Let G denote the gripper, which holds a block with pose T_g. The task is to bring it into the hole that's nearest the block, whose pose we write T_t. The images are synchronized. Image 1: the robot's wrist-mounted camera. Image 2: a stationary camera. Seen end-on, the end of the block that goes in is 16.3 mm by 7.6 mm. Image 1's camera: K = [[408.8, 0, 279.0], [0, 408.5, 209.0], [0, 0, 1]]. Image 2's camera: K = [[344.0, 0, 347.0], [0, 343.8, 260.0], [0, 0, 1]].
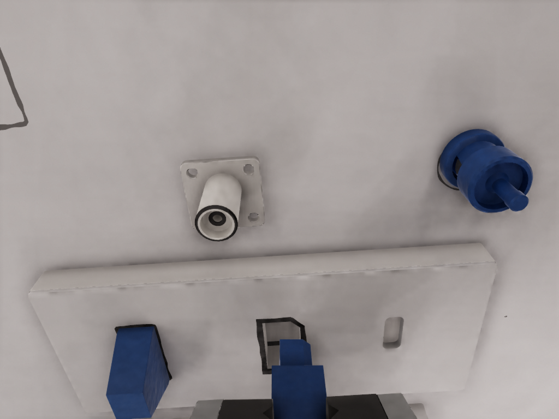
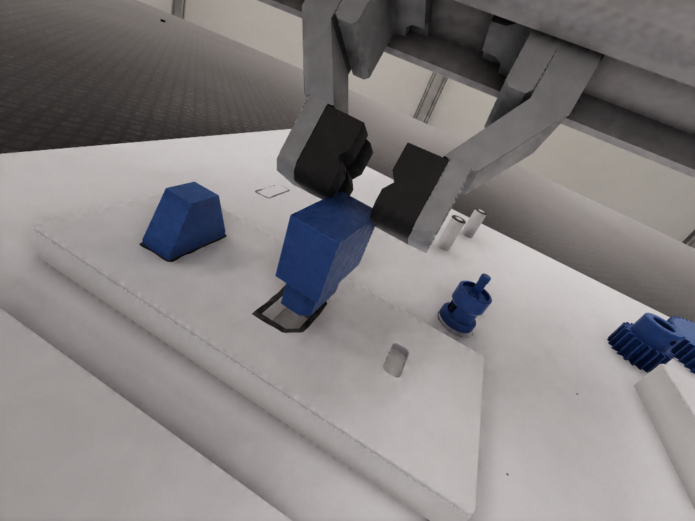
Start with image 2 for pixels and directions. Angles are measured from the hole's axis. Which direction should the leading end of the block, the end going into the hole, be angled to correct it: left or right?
left

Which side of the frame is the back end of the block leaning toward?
Left

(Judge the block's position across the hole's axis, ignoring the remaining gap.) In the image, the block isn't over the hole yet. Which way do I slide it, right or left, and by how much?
Left, 2.8 mm

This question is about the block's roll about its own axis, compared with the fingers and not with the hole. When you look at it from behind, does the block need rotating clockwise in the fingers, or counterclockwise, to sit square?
counterclockwise

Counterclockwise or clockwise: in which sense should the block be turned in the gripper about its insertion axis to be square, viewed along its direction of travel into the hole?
Counterclockwise

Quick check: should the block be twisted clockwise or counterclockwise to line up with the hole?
counterclockwise

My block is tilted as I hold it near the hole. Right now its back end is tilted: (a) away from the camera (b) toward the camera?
b

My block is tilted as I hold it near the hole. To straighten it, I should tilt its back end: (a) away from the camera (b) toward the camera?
a
